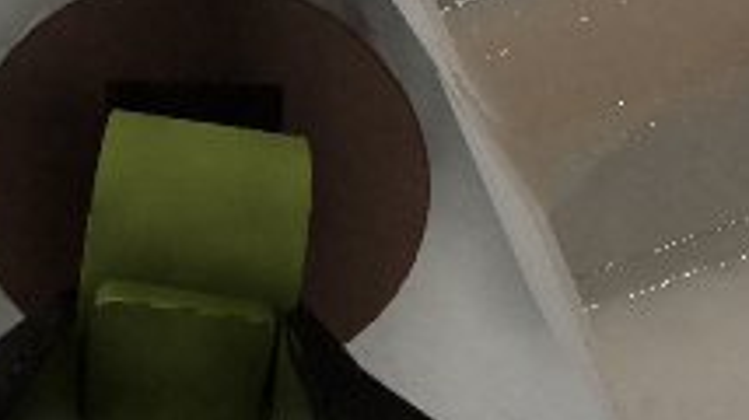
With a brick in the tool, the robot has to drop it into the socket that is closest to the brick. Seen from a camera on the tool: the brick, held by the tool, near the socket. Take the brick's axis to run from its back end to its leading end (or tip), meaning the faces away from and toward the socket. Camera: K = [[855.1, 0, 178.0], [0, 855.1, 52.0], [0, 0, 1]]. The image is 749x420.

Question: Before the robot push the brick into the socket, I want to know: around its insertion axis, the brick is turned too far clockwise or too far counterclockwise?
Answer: Too far clockwise
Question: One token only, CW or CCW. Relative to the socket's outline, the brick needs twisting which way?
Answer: CCW
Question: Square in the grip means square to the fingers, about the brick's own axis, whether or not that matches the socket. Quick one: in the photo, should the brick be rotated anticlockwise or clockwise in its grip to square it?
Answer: It should be rotated anticlockwise in its grip.
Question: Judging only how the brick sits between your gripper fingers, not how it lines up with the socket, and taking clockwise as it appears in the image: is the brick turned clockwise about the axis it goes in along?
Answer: Yes
